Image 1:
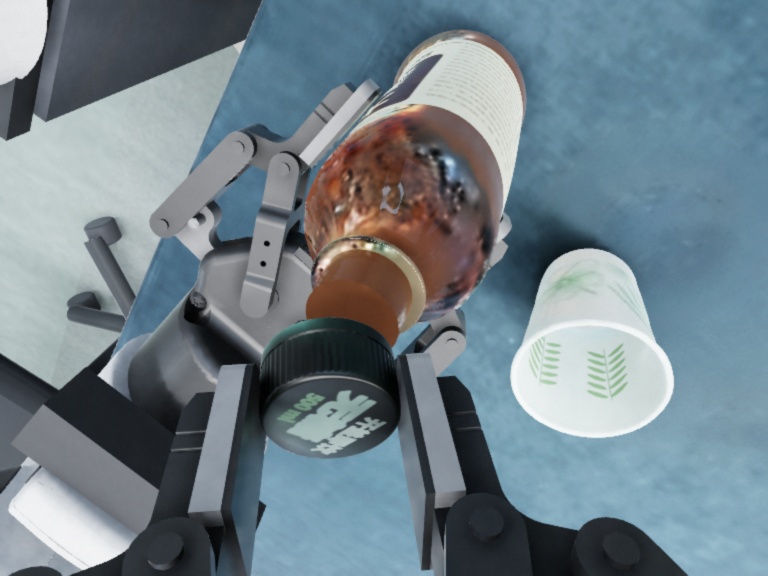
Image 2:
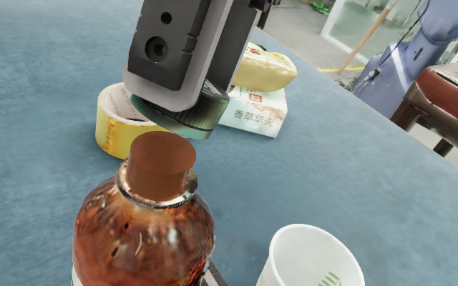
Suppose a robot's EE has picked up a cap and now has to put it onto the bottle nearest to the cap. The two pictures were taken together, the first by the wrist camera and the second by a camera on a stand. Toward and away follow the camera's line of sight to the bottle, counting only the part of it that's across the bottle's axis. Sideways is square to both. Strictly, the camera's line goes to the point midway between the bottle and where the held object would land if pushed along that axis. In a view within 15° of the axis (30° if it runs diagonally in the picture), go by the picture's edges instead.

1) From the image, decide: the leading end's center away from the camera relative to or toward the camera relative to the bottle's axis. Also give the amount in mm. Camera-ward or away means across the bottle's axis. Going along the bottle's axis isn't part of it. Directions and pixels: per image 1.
away, 0.2 mm
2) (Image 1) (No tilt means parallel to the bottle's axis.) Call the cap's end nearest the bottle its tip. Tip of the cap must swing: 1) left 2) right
2
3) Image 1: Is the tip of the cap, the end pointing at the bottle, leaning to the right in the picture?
No
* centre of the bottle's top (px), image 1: [350, 321]
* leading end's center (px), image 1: [328, 364]
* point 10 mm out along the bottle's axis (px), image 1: [337, 345]
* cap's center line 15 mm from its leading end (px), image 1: [329, 417]
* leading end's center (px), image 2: [171, 116]
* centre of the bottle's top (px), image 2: [164, 150]
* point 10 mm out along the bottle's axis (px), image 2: [167, 130]
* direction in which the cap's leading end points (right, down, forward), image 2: [-0.48, 0.83, 0.28]
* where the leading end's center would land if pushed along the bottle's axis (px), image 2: [164, 150]
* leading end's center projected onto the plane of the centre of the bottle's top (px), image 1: [351, 322]
